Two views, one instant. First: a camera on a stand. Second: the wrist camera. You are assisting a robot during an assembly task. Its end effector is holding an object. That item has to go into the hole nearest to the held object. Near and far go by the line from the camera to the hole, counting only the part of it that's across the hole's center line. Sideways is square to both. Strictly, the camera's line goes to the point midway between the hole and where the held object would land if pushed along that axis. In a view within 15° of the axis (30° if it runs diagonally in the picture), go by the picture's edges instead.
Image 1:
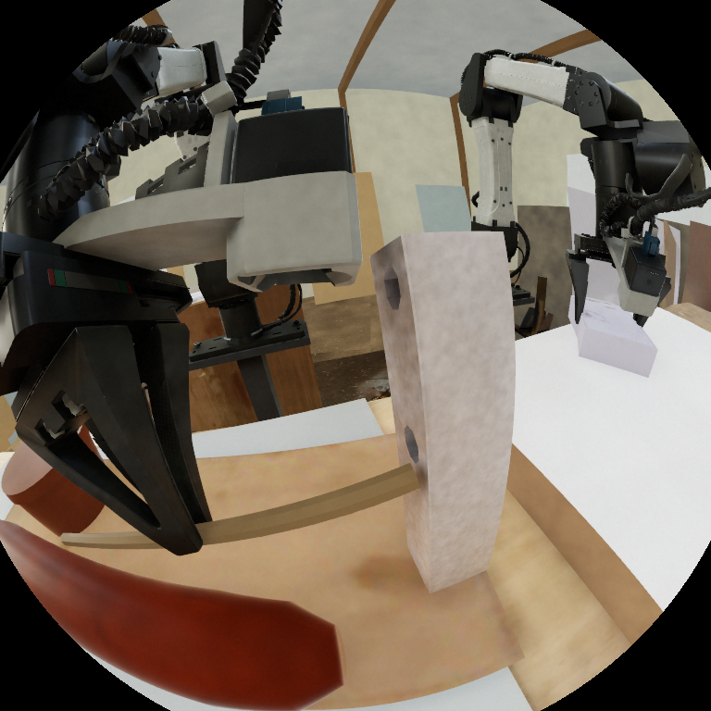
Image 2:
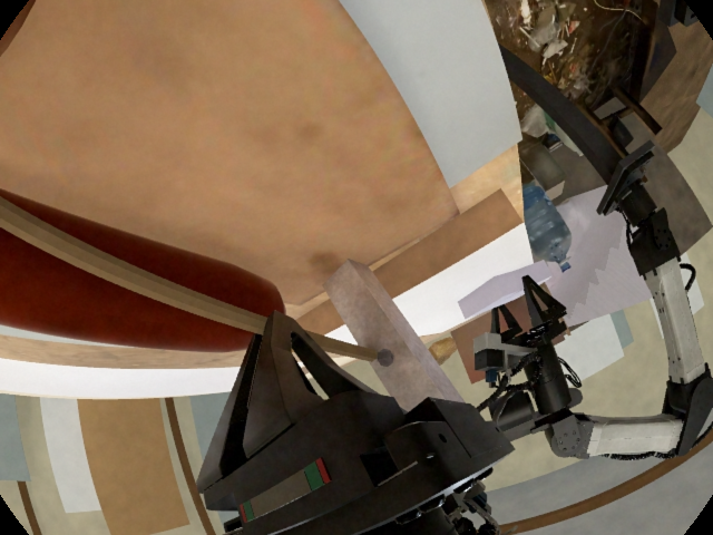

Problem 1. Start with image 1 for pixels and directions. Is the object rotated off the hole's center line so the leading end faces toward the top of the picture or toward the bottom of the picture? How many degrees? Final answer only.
up, 6°

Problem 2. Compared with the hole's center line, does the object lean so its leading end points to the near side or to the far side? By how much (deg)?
near side, 11°

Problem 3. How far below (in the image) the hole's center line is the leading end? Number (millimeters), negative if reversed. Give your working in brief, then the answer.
Leading end at (415, 475), hole at (411, 444)
Gap along the axis ≈ 1.9 mm
Pushed straight in, it lands at (421, 473)
Its miss has a component of 30.9 px toward the bottom of the picture
Scale that way ≈ 3.14 px/mm
Offset = 30.9 / 3.14 = 9.8 mm
Answer: 9.8
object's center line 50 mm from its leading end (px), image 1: (269, 522)
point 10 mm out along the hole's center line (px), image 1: (381, 452)
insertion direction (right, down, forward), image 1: [0.97, -0.20, 0.14]
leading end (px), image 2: (371, 355)
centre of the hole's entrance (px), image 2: (385, 357)
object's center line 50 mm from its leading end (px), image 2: (323, 343)
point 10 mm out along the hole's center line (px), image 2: (378, 359)
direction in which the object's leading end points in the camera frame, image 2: [0.58, 0.37, 0.73]
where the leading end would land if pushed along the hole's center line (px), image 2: (372, 355)
